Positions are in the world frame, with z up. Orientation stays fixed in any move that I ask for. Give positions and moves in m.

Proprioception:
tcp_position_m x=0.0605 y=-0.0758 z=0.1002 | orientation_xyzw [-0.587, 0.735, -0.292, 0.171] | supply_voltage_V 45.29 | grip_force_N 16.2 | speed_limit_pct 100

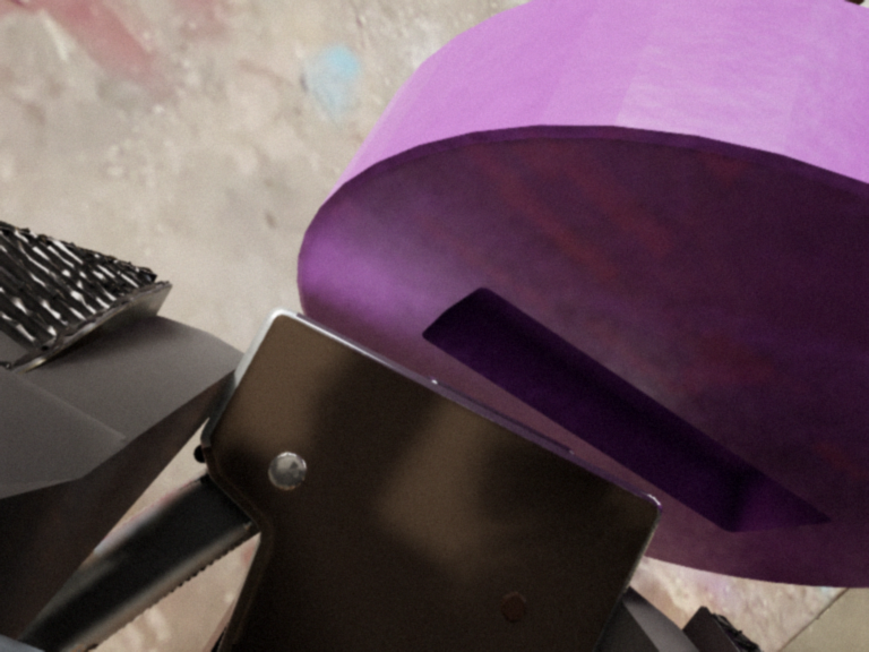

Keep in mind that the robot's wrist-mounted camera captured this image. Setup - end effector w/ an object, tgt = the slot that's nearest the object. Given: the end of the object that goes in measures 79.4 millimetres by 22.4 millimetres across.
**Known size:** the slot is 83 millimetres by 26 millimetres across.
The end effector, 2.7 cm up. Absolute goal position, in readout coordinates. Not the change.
x=0.0605 y=-0.0758 z=0.1272
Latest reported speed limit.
100%
